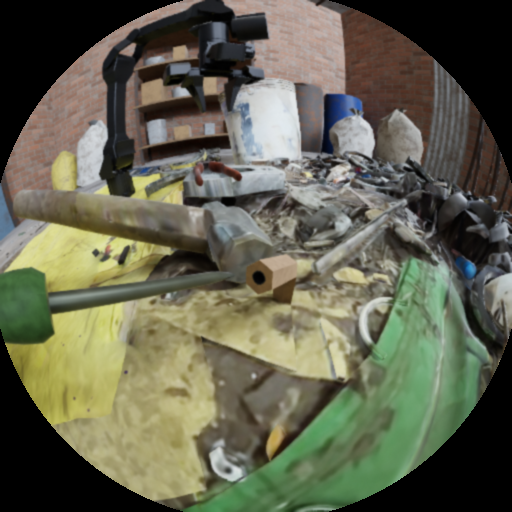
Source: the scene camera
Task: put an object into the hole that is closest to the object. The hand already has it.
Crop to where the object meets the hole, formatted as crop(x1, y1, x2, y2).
crop(160, 210, 280, 330)
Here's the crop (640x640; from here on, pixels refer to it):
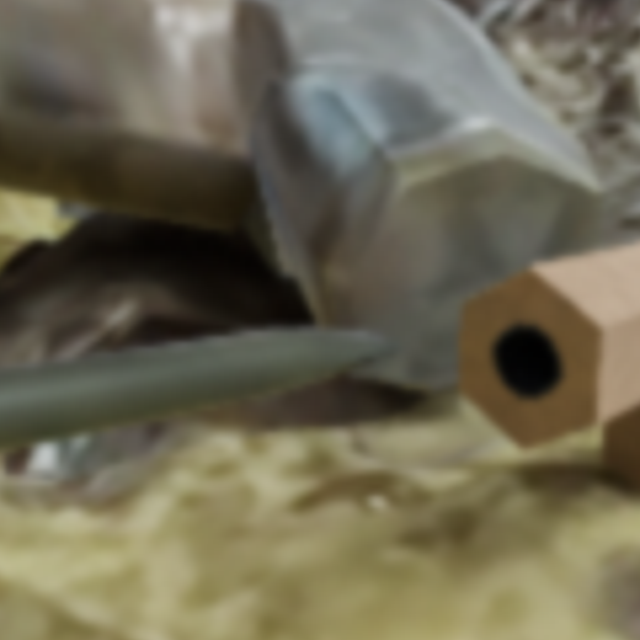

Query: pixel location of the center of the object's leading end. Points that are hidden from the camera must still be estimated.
(380, 341)

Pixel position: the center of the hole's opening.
(526, 361)

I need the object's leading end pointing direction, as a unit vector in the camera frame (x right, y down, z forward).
[0.45, -0.02, 0.89]

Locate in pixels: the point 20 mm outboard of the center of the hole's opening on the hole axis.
(371, 415)

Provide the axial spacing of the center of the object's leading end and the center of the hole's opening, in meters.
0.0061

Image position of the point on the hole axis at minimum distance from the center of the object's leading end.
(485, 376)

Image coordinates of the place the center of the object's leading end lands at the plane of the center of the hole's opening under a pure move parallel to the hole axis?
(424, 330)

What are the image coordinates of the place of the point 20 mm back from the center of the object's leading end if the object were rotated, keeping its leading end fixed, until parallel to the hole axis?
(200, 387)

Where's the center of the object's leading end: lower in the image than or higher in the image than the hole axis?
Higher

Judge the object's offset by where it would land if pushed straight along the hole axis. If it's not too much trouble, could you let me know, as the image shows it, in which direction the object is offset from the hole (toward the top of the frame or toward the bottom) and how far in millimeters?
Toward the top of the frame, 5.3 mm

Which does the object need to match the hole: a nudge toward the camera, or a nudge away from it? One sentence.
It needs a nudge toward the camera.

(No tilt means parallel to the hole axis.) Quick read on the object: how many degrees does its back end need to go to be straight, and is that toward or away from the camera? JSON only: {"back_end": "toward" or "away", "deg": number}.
{"back_end": "away", "deg": 8}

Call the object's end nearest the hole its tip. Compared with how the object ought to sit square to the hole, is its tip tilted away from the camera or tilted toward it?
Away from the camera
